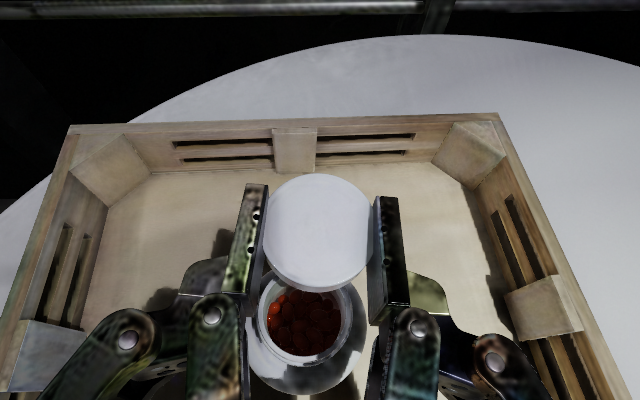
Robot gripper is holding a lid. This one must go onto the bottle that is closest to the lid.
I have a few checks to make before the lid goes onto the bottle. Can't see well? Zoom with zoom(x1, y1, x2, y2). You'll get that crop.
zoom(150, 80, 460, 390)
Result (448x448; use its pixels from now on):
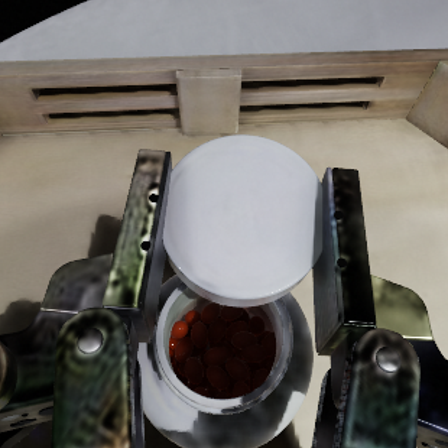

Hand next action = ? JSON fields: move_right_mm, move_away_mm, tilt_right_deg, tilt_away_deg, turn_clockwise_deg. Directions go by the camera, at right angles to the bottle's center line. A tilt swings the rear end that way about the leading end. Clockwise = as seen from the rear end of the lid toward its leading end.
{"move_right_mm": -1.7, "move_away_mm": -23.0, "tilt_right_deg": -1, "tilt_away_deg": 6, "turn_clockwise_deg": 0}
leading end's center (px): x=241, y=225
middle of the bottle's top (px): x=223, y=331
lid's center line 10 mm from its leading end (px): x=244, y=213
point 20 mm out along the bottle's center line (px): x=224, y=314
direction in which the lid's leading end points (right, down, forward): [-0.07, 0.39, 0.92]
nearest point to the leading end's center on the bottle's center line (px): x=224, y=317
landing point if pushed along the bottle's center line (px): x=239, y=247
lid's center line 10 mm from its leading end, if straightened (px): x=243, y=208
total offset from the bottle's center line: 23.1 mm
